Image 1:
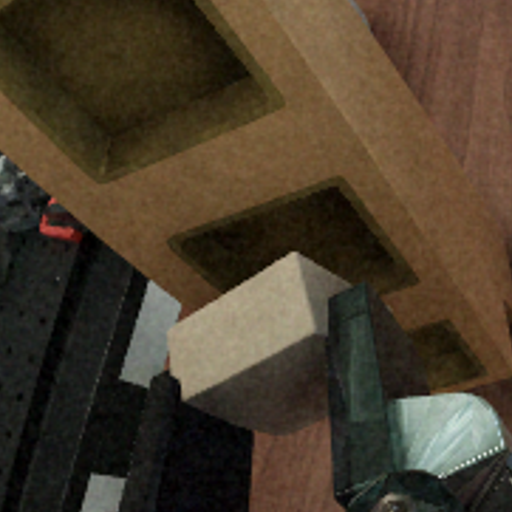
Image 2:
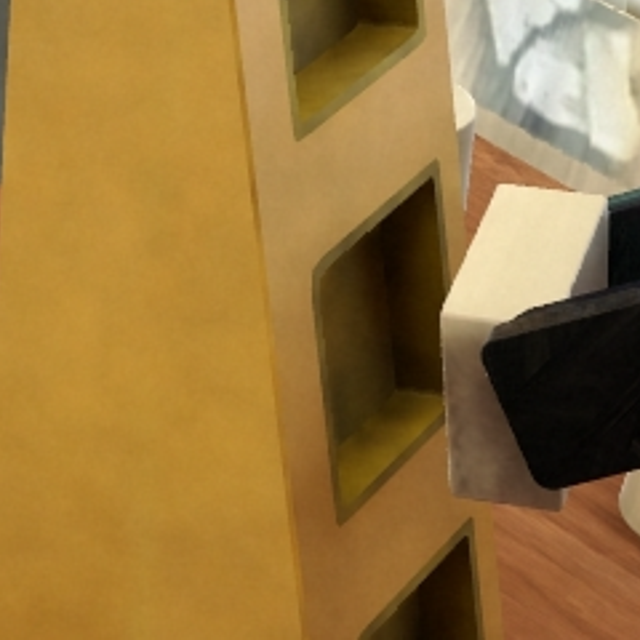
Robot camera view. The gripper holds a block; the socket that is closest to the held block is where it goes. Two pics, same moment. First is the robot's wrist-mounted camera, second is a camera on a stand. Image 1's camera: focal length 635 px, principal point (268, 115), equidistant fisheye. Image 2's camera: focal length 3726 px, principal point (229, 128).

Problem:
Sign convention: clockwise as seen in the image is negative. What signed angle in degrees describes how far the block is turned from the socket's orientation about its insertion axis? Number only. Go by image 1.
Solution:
9
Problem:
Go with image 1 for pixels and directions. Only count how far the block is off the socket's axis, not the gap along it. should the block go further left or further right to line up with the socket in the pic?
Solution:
further right
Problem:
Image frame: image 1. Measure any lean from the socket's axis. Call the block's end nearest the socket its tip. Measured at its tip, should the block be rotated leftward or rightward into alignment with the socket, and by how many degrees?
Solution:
Rightward, 11°
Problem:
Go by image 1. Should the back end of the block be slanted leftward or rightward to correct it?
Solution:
It should be slanted leftward.
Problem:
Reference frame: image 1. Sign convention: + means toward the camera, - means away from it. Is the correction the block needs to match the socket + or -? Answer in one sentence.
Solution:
The correction is -.
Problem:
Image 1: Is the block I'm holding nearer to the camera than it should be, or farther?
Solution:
It's nearer than it should be.
